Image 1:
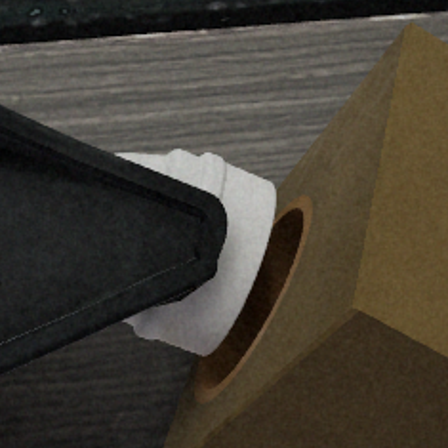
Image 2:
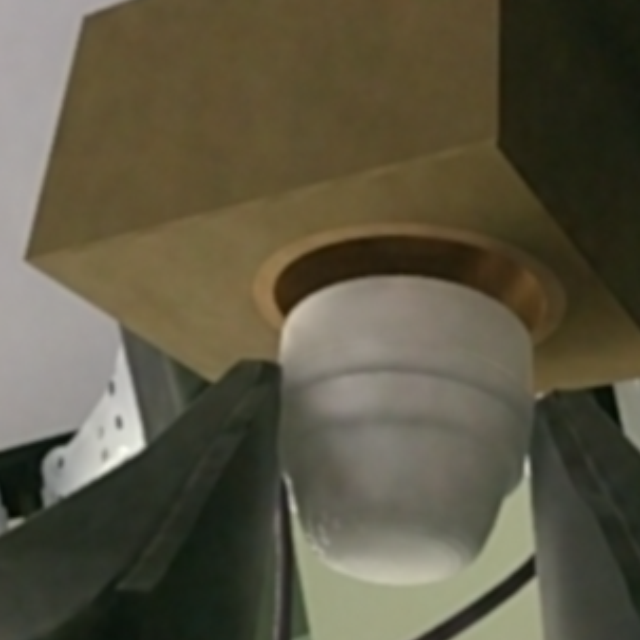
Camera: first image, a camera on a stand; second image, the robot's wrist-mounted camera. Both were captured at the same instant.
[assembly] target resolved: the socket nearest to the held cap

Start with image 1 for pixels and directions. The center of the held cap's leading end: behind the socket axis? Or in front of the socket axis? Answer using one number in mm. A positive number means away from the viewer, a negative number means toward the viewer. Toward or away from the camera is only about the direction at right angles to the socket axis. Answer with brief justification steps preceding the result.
Image 1: leading end at [235, 268], socket at [249, 297]
Image 2: leading end at [406, 346], socket at [408, 304]
Let g be the gap along the axis, d the offset away from image 1's camera, and s the offset downward in image 1
s ≈ -3.4 mm
In image 1 it looks 4.7 mm out along the axis: 0.98 g + 0.22 d = 4.7
In image 2 it looks 0.0 mm across the axis (right is positive): 0.98 d + 0.2 s = 0.0
Solving: g = 4.6 mm, d = 0.7 mm
So: 0.7

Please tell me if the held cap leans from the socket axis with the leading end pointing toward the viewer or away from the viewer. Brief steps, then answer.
If it were straight, the held cap would be seen about 79° from end-on
It's seen about 78° from end-on
Its rear end leans 79 - 78 = 1° toward the viewer, so its leading end points away from the viewer
So: away

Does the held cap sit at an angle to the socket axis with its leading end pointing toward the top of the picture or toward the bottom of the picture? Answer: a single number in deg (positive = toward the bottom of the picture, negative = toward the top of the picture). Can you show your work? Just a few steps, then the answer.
Leading end at [235, 268]
10 mm back along its center line: [184, 248]
If it were straight, that would be at [187, 243]
The difference has a component of 6.2 px toward the bottom of the picture
At about 5.56 px/mm, that's 6.2 / 5.56 = 1.1 mm
Its rear end leans asin(1.1 / 10) = 6° that way, so its leading end points toward the top of the picture
So: -6
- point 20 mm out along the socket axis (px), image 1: [152, 246]
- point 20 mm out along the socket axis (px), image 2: [401, 444]
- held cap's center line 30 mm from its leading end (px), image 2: [393, 558]
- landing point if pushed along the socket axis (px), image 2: [408, 316]
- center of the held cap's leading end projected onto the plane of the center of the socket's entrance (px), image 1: [257, 280]
